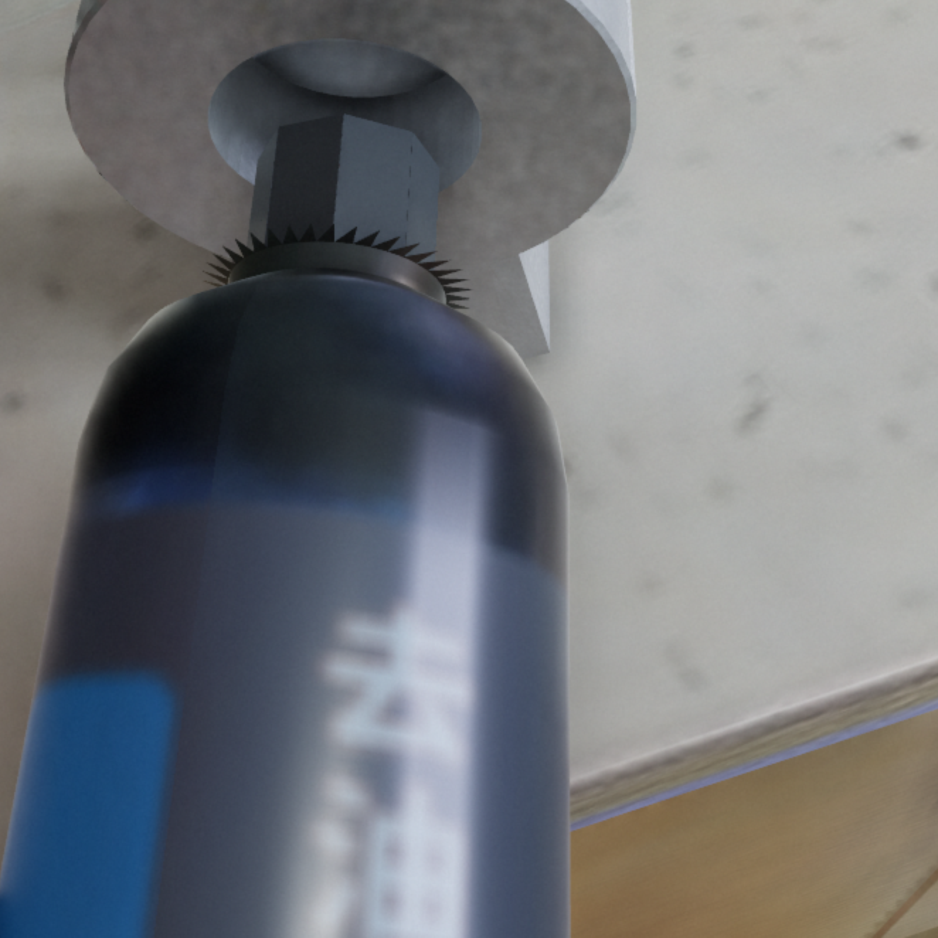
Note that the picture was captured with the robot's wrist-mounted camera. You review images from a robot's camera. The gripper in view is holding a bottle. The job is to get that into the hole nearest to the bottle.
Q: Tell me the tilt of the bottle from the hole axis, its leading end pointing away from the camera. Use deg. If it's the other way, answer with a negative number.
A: -6
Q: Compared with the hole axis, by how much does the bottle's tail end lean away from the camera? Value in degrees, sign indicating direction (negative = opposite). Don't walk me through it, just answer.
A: 6
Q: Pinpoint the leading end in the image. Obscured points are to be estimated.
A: (347, 164)
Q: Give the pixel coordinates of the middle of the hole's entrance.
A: (343, 131)
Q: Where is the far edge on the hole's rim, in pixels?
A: (336, 210)
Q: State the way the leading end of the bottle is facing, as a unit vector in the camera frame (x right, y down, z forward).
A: [0.11, -0.87, 0.48]
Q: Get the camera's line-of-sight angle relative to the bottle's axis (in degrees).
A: 59
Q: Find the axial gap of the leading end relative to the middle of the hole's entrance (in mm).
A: 5
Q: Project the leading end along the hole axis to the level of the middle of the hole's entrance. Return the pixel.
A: (350, 131)
